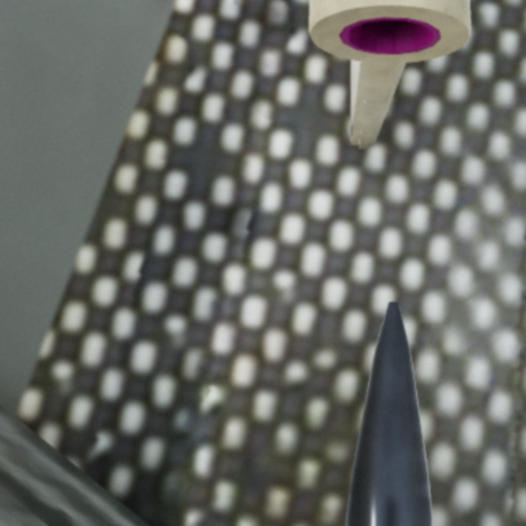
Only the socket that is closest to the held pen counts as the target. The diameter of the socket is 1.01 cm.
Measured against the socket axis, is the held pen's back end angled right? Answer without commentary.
No
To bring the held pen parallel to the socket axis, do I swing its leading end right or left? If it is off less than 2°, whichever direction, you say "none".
none
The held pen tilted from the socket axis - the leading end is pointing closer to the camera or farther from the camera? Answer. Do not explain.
Farther
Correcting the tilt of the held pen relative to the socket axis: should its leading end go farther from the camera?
No
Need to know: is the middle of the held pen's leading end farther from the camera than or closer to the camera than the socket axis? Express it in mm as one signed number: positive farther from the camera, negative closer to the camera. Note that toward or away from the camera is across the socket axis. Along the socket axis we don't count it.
6
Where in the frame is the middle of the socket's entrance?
[390, 36]
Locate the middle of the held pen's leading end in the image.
[393, 302]
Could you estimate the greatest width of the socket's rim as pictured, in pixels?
89 px
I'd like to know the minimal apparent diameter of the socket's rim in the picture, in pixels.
32 px
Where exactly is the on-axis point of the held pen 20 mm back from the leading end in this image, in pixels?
[389, 491]
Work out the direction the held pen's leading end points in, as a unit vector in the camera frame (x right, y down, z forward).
[0.00, -0.95, 0.32]
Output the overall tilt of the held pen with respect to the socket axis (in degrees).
6.0°
